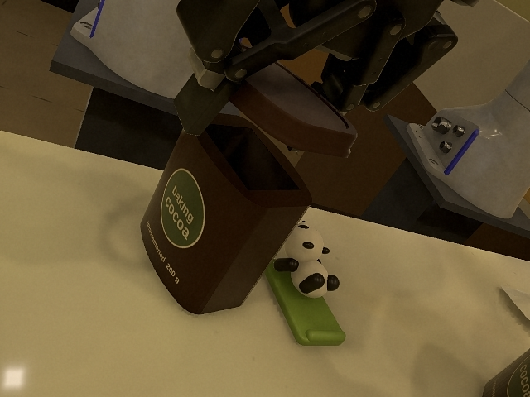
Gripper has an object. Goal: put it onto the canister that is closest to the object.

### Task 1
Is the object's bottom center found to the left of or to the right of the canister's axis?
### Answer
Left

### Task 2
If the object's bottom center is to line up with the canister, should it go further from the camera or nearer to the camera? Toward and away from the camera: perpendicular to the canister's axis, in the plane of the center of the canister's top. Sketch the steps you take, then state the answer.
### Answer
Bottom at [266, 101], canister at [249, 156]
Gap along the axis ≈ 47.4 mm
Pushed straight on, it lands at [229, 169]
Its miss has a component of 21.6 px nearer to the camera
Scale that way ≈ 0.8 px/mm
Offset = 21.6 / 0.8 = 27.0 mm
=> Further

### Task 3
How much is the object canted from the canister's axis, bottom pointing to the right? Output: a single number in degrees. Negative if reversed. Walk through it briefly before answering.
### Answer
Bottom at [266, 101]
10 mm back along its center line: [275, 84]
If it were straight, that would be at [275, 84]
The difference has a component of 0.2 px to the right
At about 1.94 px/mm, that's 0.2 / 1.94 = 0.1 mm
Its top leans asin(0.1 / 10) = 1° that way, so its bottom points to the left
=> -1

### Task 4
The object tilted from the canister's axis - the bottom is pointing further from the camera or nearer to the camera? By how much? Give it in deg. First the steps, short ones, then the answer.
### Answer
Bottom at [266, 101]
10 mm back along its center line: [275, 84]
If it were straight, that would be at [275, 84]
The difference has a component of 0.7 px further from the camera
At about 0.64 px/mm, that's 0.7 / 0.64 = 1.1 mm
Its top leans asin(1.1 / 10) = 6° that way, so its bottom points nearer to the camera
=> Nearer, 6°

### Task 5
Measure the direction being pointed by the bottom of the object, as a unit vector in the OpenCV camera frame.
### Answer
[-0.47, 0.78, 0.42]
